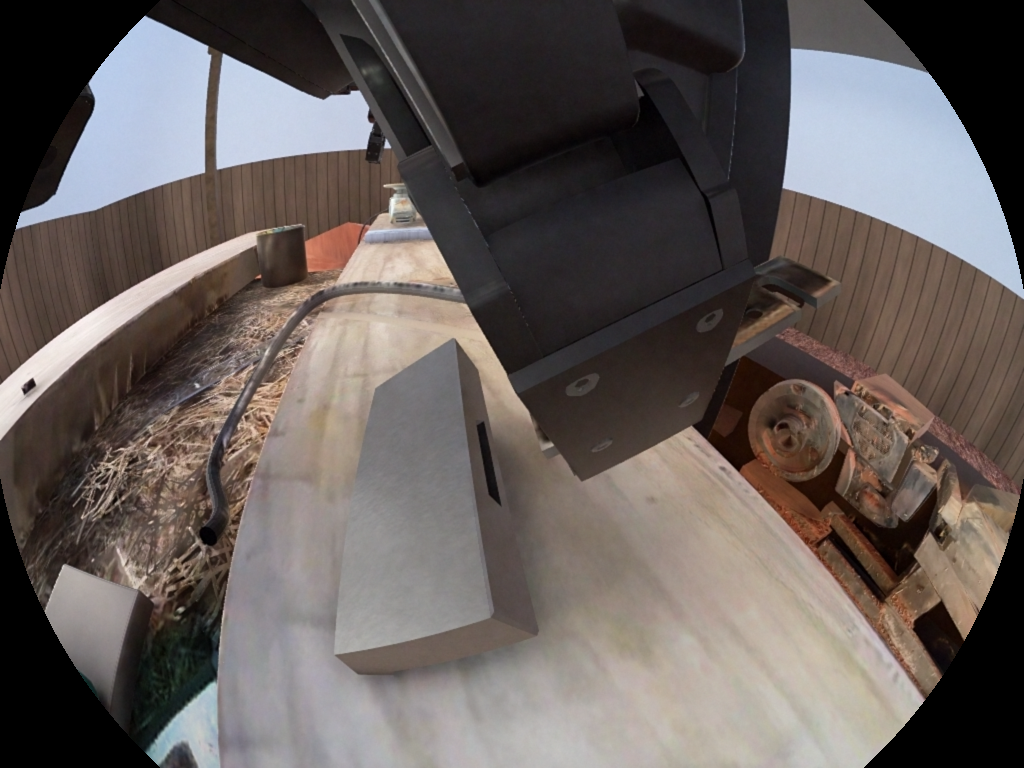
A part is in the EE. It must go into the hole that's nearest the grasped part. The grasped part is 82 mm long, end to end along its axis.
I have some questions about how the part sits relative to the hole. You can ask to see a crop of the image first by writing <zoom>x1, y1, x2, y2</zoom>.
<zoom>340, 100, 880, 640</zoom>
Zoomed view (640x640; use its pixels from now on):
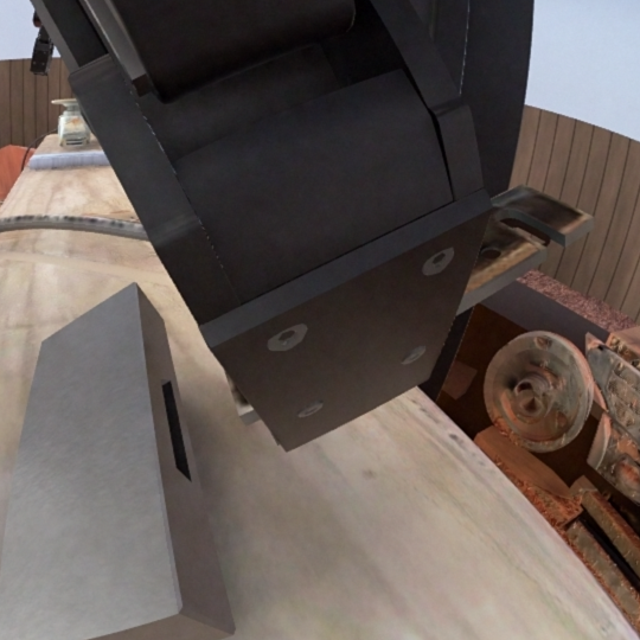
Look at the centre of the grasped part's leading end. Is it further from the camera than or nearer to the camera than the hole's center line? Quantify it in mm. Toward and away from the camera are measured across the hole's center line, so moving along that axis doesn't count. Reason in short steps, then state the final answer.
Leading end at (226, 372), hole at (173, 418)
Gap along the axis ≈ 13.1 mm
Pushed straight in, it lands at (165, 405)
Its miss has a component of 0.5 px nearer to the camera
Scale that way ≈ 1.45 px/mm
Offset = 0.5 / 1.45 = 0.3 mm
Answer: 0.3 mm nearer
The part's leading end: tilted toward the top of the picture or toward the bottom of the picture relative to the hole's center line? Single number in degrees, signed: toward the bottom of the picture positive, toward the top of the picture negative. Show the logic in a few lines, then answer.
Leading end at (226, 372)
50 mm back along its center line: (452, 254)
If it were straight, that would be at (446, 242)
The difference has a component of 12.7 px toward the bottom of the picture
At about 5.14 px/mm, that's 12.7 / 5.14 = 2.5 mm
Its rear end leans asin(2.5 / 50) = 3° that way, so its leading end points toward the top of the picture
Answer: -3
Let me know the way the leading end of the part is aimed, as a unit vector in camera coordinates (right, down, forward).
[-0.88, 0.45, 0.12]
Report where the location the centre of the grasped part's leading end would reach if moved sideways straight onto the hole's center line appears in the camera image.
(233, 385)
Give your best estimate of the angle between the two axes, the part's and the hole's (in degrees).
3
